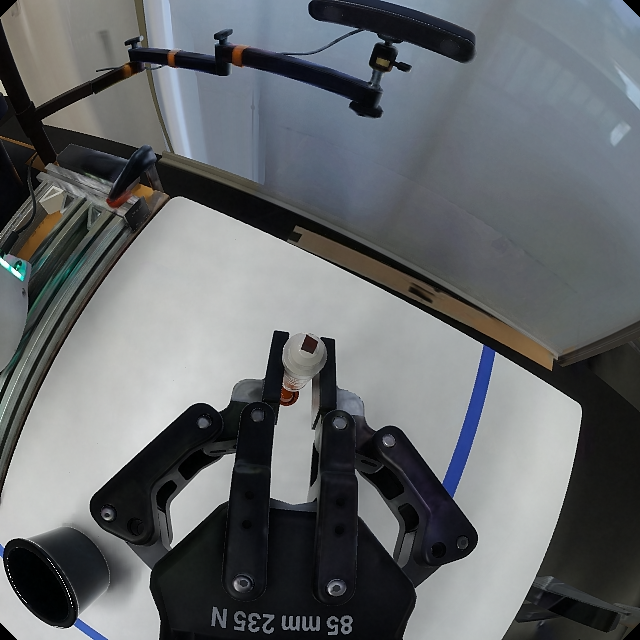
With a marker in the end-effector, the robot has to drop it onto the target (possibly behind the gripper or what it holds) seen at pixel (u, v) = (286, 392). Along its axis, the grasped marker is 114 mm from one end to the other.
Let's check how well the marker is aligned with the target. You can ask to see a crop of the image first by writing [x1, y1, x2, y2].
[240, 320, 340, 420]
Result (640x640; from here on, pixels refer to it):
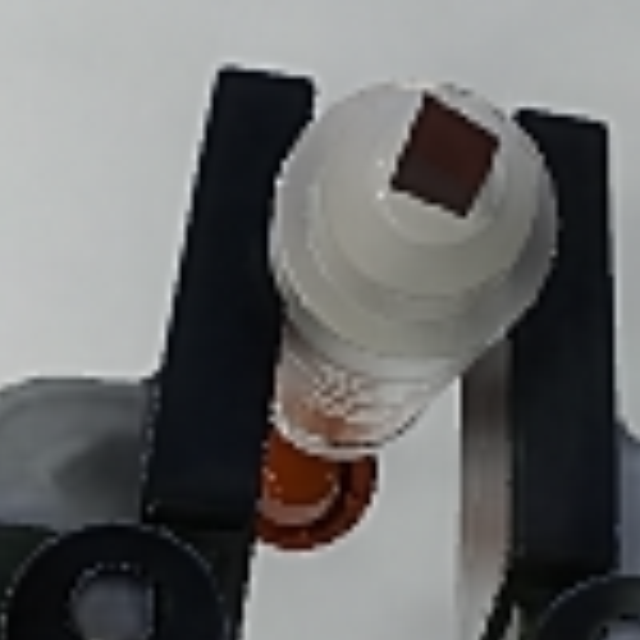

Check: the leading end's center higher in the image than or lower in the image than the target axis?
higher

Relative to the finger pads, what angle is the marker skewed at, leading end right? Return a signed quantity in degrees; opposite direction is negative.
0.7

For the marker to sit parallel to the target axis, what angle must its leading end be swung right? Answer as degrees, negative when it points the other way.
-1.1

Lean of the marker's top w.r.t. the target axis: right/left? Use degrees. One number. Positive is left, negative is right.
1.1

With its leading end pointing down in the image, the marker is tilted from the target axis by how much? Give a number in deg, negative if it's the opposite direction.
-3.8

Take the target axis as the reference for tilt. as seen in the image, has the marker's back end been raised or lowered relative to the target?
it's been lowered.

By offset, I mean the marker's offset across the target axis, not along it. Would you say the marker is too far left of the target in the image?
No

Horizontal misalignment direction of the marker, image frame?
right
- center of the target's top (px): (298,463)
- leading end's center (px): (341,374)
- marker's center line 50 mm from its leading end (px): (371,311)
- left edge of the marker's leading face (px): (256,370)
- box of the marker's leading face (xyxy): [256, 290, 425, 458]
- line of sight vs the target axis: 7.5°
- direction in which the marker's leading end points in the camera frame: [-0.13, 0.29, 0.95]

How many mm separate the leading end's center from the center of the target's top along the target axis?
Can't tell exactly from nearly end-on: roughly 1 to 23 mm. A side view would settle it.
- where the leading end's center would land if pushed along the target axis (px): (337,382)
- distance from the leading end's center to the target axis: 9.8 mm
